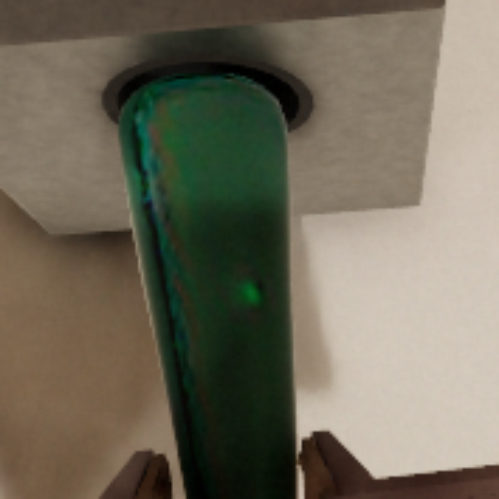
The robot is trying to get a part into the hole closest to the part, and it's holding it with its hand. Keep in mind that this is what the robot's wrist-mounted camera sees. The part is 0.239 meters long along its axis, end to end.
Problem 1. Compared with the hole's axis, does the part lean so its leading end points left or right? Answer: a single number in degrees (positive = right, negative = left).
-3
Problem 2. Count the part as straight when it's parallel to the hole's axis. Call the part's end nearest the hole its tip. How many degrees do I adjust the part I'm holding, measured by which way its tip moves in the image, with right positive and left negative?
3°
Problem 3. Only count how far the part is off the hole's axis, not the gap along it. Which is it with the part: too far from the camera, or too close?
Too close to the camera, 2.1 mm.
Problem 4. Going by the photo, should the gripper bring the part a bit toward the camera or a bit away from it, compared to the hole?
A bit away from the camera, 2.1 mm.
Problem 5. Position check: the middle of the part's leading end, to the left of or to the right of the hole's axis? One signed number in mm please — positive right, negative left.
-1.8
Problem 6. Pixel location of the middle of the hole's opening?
(210,106)
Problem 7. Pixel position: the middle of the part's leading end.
(200,102)
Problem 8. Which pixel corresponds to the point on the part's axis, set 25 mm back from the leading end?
(214,225)
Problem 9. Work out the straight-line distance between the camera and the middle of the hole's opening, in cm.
18.2 cm
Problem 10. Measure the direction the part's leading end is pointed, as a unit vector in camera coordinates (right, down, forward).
[-0.13, -0.98, 0.16]
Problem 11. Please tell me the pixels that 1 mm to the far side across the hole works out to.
2.5
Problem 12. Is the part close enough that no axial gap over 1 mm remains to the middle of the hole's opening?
yes
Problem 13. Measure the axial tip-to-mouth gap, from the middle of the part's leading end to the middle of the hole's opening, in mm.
0.4
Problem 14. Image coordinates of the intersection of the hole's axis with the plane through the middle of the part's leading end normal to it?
(210,108)
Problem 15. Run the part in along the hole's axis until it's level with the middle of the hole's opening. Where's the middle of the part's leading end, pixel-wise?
(200,101)
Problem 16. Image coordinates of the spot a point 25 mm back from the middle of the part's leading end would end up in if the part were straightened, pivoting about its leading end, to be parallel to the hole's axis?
(205,226)
